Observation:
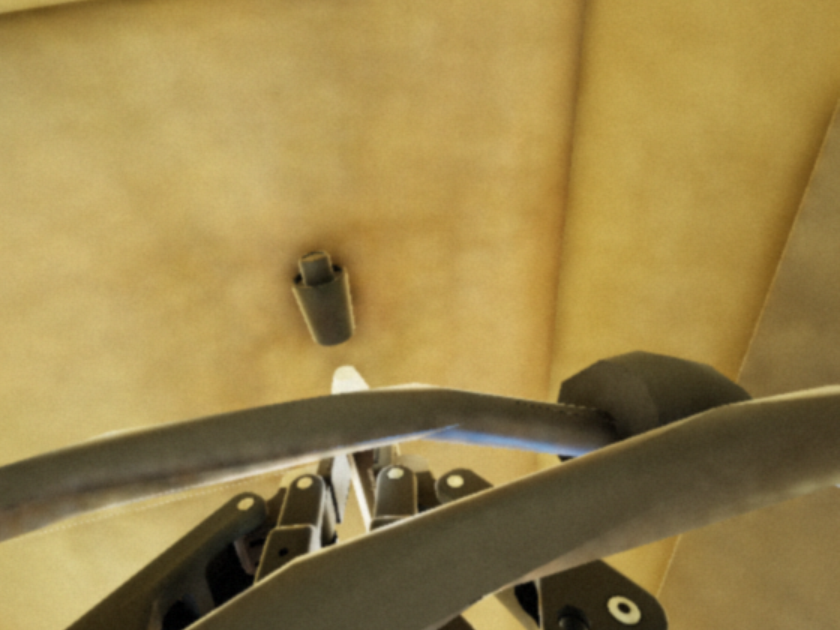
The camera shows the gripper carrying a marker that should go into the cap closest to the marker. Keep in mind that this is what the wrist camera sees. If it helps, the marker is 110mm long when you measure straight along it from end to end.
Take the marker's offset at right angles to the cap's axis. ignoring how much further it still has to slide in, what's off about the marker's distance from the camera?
it's too close
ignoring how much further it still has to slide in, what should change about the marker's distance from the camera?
make it farther
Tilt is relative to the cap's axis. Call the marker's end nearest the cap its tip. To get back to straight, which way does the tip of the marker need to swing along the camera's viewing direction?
Away from the camera
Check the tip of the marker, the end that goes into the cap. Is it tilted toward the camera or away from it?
Toward the camera
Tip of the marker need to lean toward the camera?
No
